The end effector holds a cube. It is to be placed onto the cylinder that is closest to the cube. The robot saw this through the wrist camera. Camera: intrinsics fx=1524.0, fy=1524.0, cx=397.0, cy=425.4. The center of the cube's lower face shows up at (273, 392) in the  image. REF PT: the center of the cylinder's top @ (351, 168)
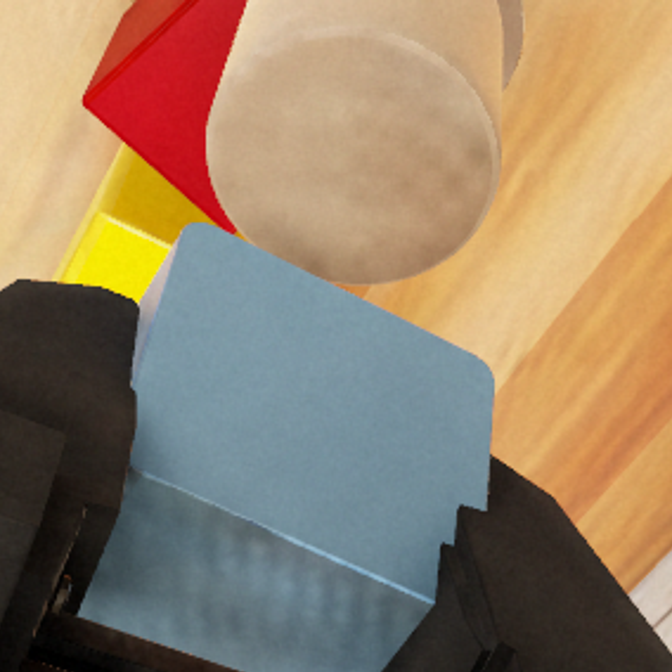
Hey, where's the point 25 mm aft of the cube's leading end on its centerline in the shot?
(226, 605)
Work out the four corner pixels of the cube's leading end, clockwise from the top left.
(190, 212), (495, 363), (341, 539), (67, 418)
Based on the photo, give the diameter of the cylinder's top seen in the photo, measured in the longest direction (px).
295 px
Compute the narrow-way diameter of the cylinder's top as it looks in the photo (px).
258 px
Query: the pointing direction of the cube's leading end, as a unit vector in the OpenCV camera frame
[0.09, -0.70, 0.71]
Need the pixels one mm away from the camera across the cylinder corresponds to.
9.1
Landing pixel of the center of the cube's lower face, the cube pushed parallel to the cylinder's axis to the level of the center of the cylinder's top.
(297, 277)
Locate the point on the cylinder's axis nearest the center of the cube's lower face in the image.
(331, 279)
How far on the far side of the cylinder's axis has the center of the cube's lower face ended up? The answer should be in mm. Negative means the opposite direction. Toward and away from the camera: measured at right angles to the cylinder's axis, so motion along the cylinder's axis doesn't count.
13.6
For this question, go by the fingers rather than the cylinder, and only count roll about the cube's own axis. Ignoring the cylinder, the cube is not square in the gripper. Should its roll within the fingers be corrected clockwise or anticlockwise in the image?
Anticlockwise
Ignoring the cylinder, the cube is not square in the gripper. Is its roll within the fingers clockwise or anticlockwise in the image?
Clockwise
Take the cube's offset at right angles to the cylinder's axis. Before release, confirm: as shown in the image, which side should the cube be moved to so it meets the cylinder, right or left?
Right
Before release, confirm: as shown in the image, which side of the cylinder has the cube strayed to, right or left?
Left
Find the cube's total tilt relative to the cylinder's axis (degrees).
6 degrees
